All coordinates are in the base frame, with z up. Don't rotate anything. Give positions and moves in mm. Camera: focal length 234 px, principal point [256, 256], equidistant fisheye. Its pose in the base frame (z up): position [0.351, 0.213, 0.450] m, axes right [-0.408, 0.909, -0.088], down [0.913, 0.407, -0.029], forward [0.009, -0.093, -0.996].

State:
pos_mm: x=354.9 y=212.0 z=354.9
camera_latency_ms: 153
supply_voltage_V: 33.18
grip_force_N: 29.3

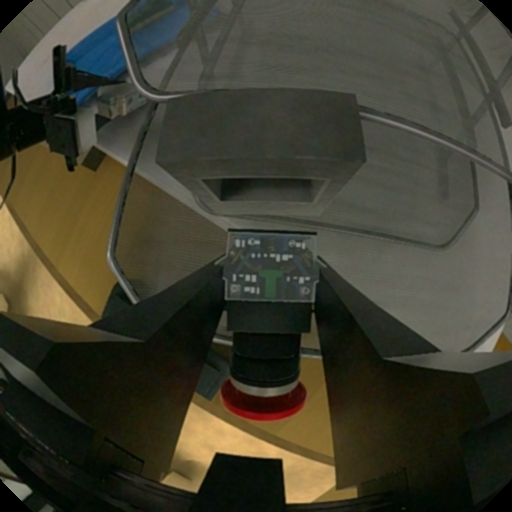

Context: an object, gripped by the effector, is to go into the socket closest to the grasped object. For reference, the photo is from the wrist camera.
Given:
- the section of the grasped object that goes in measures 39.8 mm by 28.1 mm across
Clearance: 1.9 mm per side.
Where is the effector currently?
x=354.9 y=212.0 z=354.9
